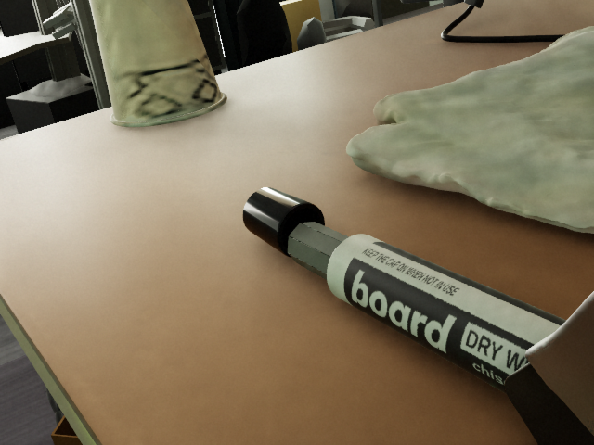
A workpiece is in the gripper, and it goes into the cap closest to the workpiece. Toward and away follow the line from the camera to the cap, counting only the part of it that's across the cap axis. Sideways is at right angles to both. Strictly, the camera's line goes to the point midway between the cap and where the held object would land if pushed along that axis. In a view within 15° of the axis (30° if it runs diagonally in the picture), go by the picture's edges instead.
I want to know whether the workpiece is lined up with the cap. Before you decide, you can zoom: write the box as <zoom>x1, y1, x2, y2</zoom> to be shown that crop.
<zoom>260, 210, 410, 360</zoom>
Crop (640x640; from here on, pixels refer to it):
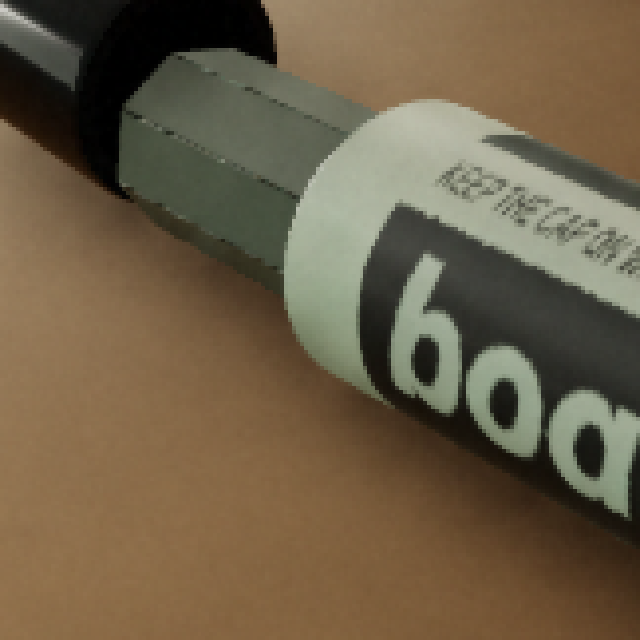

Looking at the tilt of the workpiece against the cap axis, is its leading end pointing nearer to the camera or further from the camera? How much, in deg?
1.2° further

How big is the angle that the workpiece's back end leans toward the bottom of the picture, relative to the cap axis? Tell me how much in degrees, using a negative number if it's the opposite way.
-1.3

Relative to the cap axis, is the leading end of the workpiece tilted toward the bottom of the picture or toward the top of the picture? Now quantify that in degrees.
1.3° down

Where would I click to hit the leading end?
(196, 137)

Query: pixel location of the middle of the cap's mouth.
(179, 88)

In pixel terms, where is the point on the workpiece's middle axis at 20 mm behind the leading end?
(357, 217)

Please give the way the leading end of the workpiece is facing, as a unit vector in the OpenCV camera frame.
[-0.51, -0.23, 0.83]

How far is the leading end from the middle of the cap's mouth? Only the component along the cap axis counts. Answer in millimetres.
3.3 mm

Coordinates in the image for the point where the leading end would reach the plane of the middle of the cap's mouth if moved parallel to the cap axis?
(172, 124)
